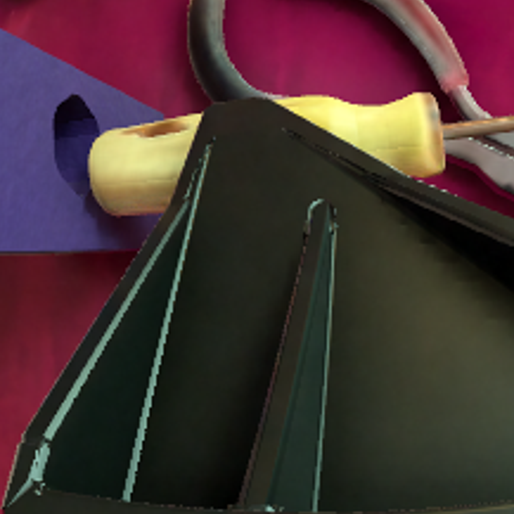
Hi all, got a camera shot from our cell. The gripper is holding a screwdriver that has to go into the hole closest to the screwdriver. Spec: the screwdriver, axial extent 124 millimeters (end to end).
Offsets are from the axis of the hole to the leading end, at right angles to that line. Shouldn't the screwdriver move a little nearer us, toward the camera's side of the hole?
Yes
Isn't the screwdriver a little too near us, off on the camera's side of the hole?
No
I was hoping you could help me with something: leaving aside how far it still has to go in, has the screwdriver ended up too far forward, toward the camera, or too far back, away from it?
back
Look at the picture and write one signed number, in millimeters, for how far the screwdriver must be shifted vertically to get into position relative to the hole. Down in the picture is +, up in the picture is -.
-6.6 mm
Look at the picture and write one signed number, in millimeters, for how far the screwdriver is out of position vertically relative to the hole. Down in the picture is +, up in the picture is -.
+6.6 mm
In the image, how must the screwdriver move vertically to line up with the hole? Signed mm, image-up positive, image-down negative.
+6.6 mm
